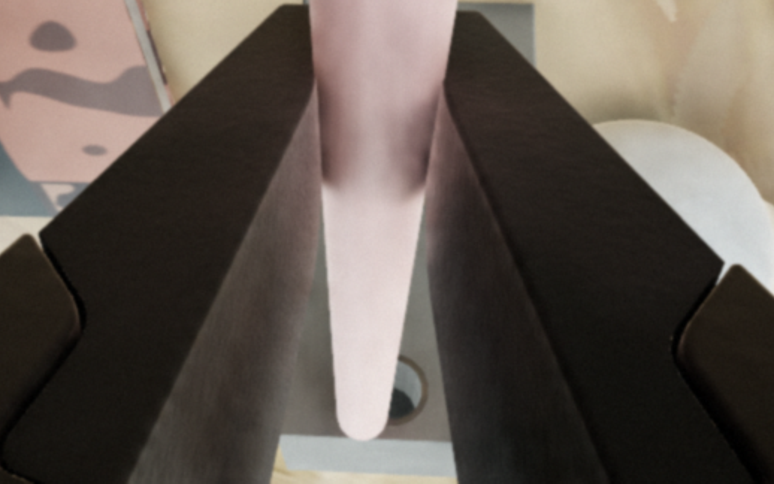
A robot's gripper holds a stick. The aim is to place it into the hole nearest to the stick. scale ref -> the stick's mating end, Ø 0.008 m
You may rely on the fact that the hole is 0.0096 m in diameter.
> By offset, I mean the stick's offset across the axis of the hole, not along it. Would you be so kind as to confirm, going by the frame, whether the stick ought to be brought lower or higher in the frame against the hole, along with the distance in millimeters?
Higher, 4.9 mm

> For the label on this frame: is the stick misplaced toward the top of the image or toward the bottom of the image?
Bottom

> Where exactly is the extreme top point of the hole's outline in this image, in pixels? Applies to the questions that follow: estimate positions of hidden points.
(390,359)

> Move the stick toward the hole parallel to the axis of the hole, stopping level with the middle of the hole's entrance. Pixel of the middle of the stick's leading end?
(362,419)

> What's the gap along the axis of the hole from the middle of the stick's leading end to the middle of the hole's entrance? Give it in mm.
Can't tell exactly when looking along the axis: roughly 0 to 12 mm. A look from the side would help.

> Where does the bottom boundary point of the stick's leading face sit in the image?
(362,442)

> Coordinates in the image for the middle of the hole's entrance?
(391,389)

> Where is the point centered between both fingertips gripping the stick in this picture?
(378,48)

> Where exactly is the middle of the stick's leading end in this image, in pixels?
(362,417)
